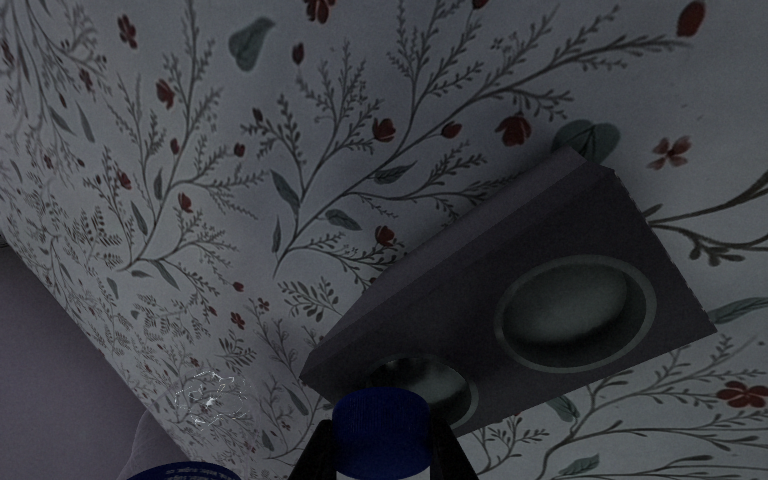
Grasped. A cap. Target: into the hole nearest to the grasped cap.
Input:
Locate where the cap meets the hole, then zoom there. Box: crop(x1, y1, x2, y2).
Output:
crop(190, 160, 510, 480)
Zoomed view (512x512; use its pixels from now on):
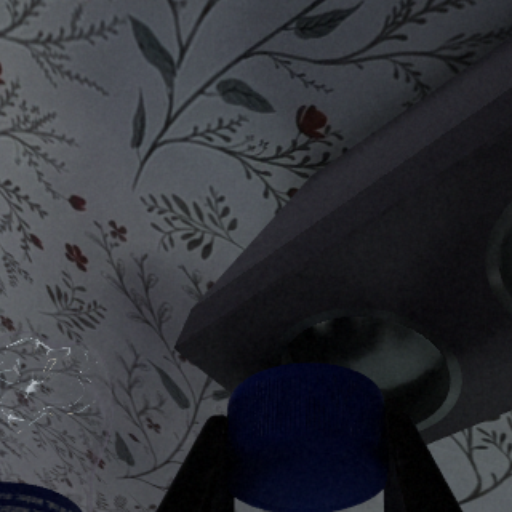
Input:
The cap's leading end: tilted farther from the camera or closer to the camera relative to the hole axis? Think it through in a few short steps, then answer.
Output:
Leading end at (306, 407)
10 mm back along its center line: (307, 466)
If it were straight, that would be at (299, 462)
The difference has a component of 4.2 px farther from the camera
At about 3.41 px/mm, that's 4.2 / 3.41 = 1.2 mm
Its back end leans asin(1.2 / 10) = 7° that way, so its leading end points closer to the camera
Answer: closer
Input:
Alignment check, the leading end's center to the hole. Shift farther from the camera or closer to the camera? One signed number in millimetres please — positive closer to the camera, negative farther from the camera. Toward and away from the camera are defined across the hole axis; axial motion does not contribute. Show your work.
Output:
Leading end at (306, 407), hole at (363, 378)
Gap along the axis ≈ 7.1 mm
Pushed straight in, it lands at (310, 374)
Its miss has a component of 1.8 px farther from the camera
Scale that way ≈ 3.29 px/mm
Offset = 1.8 / 3.29 = 0.5 mm
Answer: +0.5
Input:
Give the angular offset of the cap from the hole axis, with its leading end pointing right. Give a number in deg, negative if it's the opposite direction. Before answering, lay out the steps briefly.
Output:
Leading end at (306, 407)
10 mm back along its center line: (307, 466)
If it were straight, that would be at (299, 462)
The difference has a component of 8.2 px right
At about 5.72 px/mm, that's 8.2 / 5.72 = 1.4 mm
Its back end leans asin(1.4 / 10) = 8° that way, so its leading end points left
Answer: -8
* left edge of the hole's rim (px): (280, 368)
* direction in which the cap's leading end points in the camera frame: [-0.03, -0.53, 0.85]
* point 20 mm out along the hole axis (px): (362, 487)
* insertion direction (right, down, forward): [0.11, -0.42, 0.90]
